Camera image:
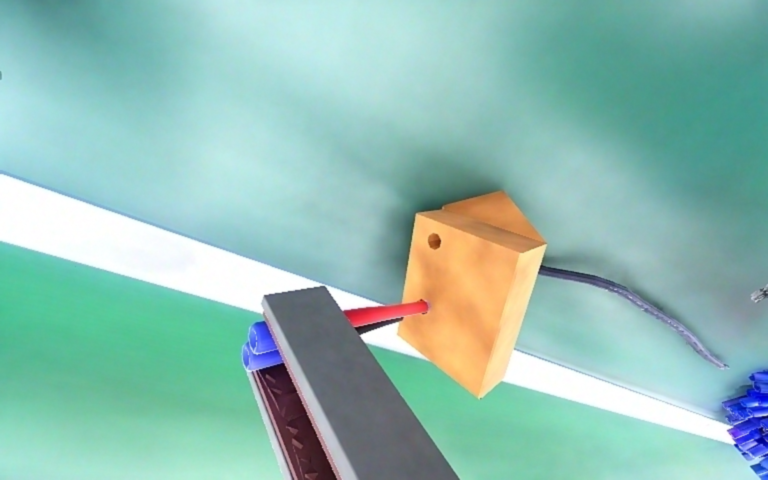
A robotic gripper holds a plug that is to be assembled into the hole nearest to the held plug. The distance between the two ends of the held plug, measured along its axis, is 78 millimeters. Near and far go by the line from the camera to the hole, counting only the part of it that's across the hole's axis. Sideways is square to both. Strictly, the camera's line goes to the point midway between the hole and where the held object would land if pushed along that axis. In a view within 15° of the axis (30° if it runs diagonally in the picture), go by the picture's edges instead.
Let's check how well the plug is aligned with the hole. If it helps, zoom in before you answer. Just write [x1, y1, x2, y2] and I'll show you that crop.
[360, 260, 460, 360]
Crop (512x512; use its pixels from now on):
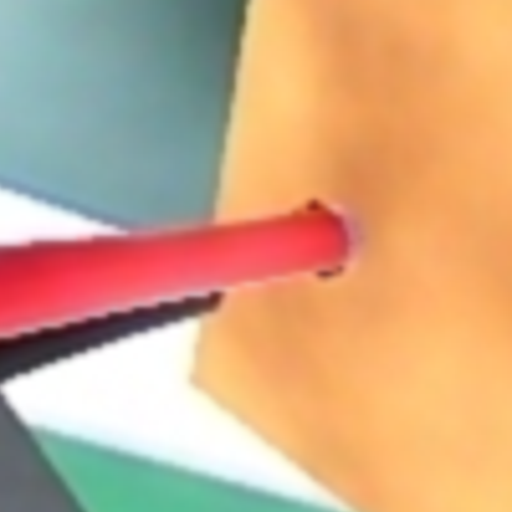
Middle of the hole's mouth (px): [318, 239]
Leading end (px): [351, 233]
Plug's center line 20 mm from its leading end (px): [187, 270]
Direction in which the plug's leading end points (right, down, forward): [0.75, -0.01, 0.67]
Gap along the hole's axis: 2 mm
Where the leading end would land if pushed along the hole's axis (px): [362, 228]
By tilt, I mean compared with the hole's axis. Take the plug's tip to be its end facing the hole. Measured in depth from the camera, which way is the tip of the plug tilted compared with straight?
Away from the camera
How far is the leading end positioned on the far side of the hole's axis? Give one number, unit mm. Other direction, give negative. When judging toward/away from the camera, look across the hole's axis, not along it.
-6
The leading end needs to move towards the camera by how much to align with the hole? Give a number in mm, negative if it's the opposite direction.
-6
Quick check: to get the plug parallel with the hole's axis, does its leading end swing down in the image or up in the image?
Up
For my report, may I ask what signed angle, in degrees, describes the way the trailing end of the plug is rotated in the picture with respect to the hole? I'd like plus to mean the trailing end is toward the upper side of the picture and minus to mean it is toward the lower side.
+7°
